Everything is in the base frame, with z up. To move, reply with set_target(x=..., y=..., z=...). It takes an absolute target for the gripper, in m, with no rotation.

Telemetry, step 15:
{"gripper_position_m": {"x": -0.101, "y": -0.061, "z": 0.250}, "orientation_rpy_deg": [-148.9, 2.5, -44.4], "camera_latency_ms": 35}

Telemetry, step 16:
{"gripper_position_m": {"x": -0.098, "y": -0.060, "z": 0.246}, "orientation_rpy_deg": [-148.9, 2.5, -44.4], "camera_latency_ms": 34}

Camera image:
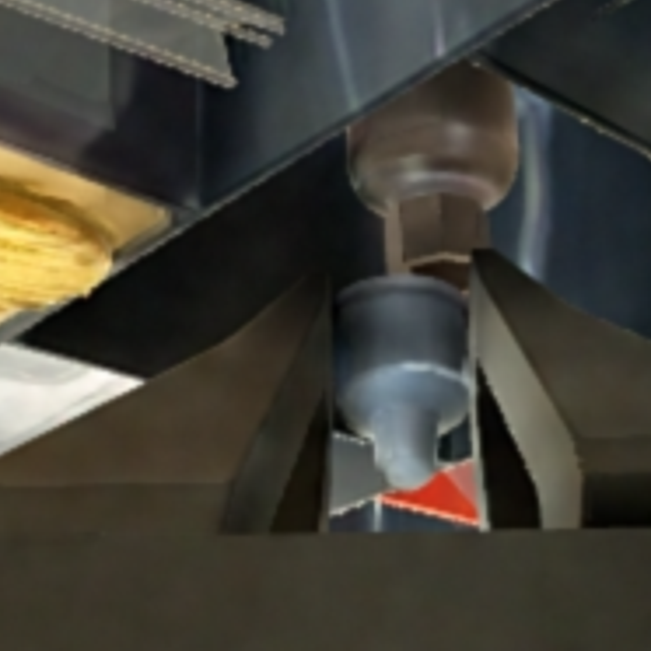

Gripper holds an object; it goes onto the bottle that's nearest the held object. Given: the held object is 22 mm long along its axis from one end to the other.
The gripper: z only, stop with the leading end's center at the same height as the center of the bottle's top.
set_target(x=-0.098, y=-0.060, z=0.240)
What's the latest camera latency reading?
34 ms
